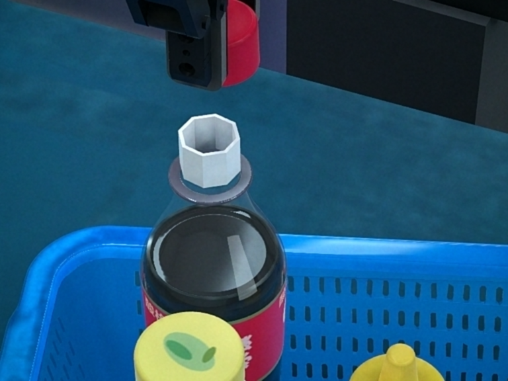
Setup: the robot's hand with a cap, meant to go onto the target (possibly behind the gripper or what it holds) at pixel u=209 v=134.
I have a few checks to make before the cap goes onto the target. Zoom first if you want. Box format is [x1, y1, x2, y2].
[90, 0, 300, 210]
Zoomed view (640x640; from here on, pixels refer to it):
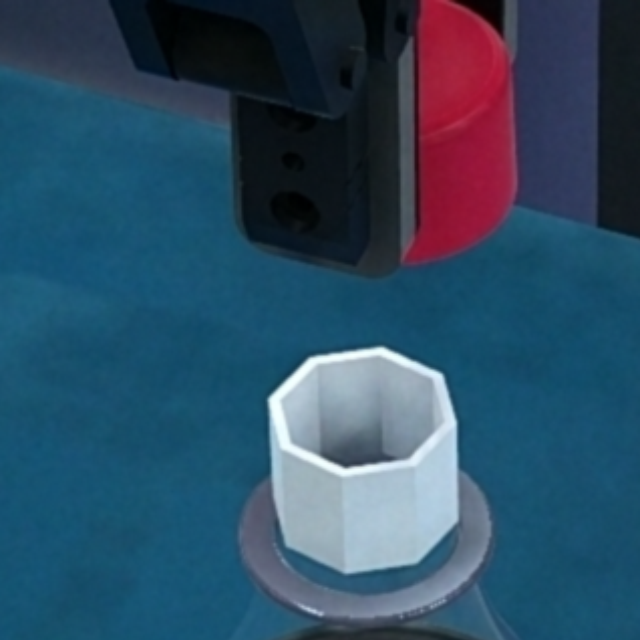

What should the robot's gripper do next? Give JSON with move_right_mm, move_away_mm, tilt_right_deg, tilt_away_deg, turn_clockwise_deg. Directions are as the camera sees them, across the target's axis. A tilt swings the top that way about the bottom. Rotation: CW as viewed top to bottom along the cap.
{"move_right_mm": -5.4, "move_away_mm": -6.5, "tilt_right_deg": 2, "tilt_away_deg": -1, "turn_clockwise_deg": 0}
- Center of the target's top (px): (362, 411)
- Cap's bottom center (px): (398, 187)
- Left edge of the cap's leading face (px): (279, 193)
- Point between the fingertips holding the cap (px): (377, 118)
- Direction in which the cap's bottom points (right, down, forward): [0.04, 0.72, 0.69]
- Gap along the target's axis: 32.4 mm
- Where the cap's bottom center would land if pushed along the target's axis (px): (402, 375)
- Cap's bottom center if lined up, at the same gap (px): (356, 221)
